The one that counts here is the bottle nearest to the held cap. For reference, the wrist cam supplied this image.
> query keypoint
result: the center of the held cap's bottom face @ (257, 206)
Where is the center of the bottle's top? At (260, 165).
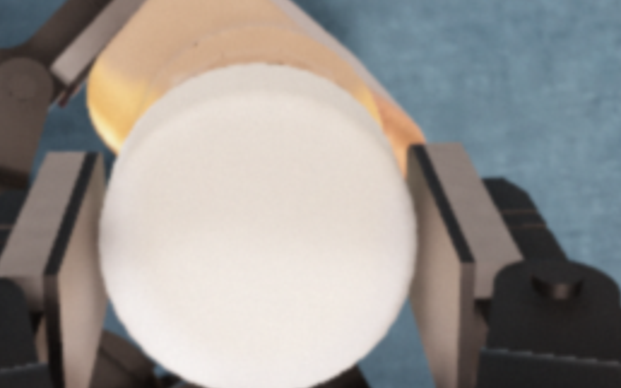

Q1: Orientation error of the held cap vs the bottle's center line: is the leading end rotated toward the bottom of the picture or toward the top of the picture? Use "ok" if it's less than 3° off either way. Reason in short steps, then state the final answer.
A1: Leading end at (257, 206)
10 mm back along its center line: (258, 234)
If it were straight, that would be at (258, 223)
The difference has a component of 11.4 px toward the bottom of the picture
At about 7.67 px/mm, that's 11.4 / 7.67 = 1.5 mm
Its tail end leans asin(1.5 / 10) = 9° that way, so its leading end points toward the top of the picture
=> up
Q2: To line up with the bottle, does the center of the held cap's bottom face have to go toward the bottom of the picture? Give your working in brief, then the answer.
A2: Leading end at (257, 206), bottle at (260, 165)
Gap along the axis ≈ 19.7 mm
Pushed straight on, it lands at (256, 177)
Its miss has a component of 12.5 px toward the bottom of the picture
Scale that way ≈ 6.43 px/mm
Offset = 12.5 / 6.43 = 1.9 mm
=> no
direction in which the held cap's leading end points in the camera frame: [-0.05, -0.19, 0.98]
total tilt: 9°
